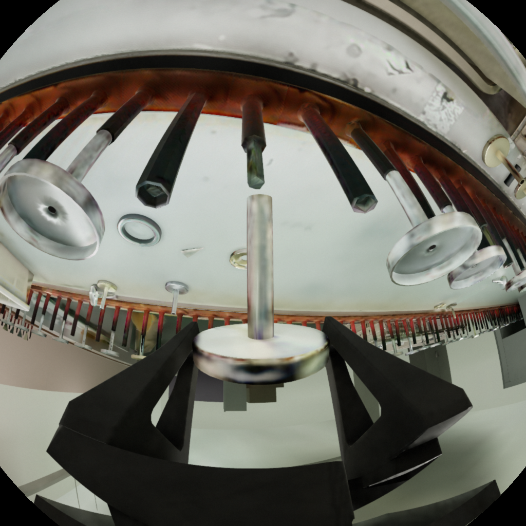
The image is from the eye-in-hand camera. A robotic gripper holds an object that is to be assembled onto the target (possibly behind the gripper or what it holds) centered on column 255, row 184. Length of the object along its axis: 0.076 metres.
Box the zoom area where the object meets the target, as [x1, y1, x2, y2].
[180, 150, 290, 260]
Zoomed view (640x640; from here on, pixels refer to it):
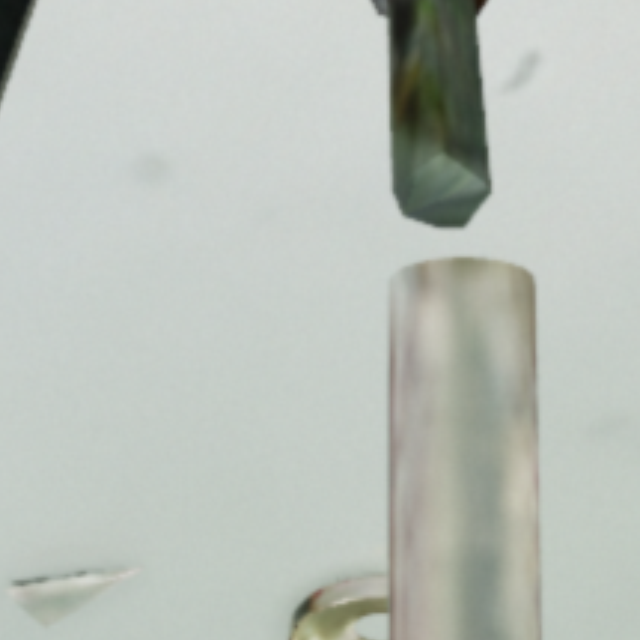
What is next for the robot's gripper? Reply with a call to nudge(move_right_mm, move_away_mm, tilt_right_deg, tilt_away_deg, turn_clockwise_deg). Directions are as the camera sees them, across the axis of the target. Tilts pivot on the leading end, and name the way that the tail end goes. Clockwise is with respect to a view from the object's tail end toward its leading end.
nudge(-1.7, -0.8, 1, -28, 0)
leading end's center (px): (461, 282)
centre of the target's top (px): (441, 198)
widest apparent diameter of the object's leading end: 146 px
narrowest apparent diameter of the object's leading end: 48 px
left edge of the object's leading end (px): (388, 283)
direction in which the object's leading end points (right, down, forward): [-0.01, -1.00, 0.05]
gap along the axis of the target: 10.2 mm
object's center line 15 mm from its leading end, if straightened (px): (465, 415)
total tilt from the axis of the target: 28°
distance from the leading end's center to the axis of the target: 1.9 mm
